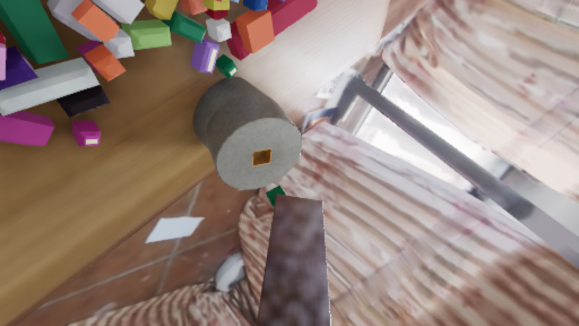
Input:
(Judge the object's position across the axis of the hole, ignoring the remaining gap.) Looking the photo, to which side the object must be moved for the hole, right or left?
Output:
Right

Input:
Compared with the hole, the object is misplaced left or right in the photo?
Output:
Left

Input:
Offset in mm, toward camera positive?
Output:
6.5 mm

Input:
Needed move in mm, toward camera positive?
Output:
-6.5 mm
